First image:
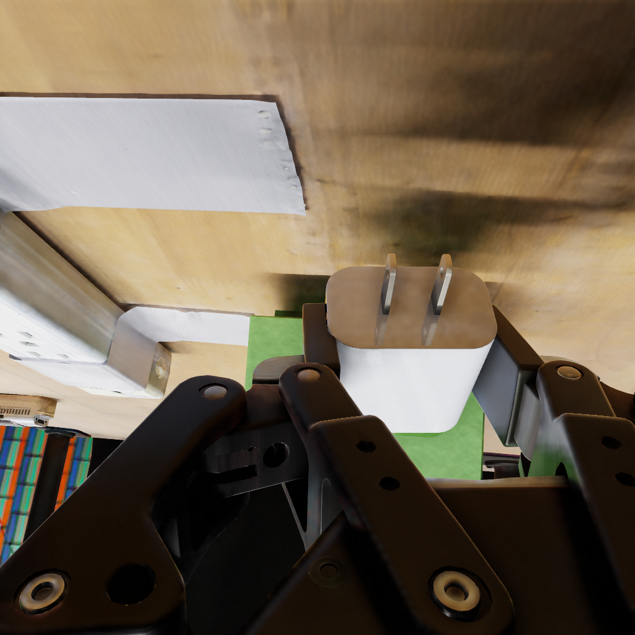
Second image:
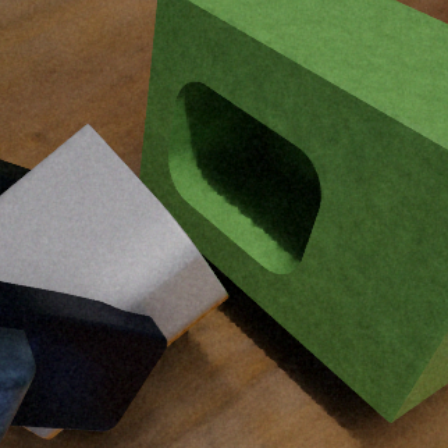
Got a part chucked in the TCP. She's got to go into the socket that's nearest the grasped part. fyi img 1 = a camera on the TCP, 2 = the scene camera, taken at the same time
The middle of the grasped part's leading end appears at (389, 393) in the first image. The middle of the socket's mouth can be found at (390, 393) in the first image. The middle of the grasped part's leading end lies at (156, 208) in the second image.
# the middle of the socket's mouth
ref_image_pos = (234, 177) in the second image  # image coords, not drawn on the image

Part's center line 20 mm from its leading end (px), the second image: (73, 275)
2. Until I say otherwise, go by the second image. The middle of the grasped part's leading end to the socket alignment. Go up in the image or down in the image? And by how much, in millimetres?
Up, 1 mm
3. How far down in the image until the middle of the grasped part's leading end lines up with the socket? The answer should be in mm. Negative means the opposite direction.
-1
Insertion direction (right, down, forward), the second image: [0.81, -0.36, 0.47]
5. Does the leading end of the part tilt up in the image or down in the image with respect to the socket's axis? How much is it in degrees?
Up, 20 degrees
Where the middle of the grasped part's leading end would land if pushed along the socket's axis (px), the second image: (235, 180)
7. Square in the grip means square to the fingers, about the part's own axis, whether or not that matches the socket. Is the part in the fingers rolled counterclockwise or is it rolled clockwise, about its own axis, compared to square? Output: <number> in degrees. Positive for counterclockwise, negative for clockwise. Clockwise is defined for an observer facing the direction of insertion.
-2
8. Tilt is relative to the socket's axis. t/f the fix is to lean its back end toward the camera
true
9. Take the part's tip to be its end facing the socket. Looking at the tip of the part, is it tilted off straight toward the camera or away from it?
Toward
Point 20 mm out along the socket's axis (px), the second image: (155, 205)
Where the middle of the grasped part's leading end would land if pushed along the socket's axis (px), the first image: (389, 391)
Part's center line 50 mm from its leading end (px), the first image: (415, 282)
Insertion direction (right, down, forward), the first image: [0.13, 0.10, 0.99]
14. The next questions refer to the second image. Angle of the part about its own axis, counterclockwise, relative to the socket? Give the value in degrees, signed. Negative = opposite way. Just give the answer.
6
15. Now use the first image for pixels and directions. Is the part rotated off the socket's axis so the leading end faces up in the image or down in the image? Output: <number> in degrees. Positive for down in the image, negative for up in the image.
33
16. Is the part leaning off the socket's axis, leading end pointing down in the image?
Yes
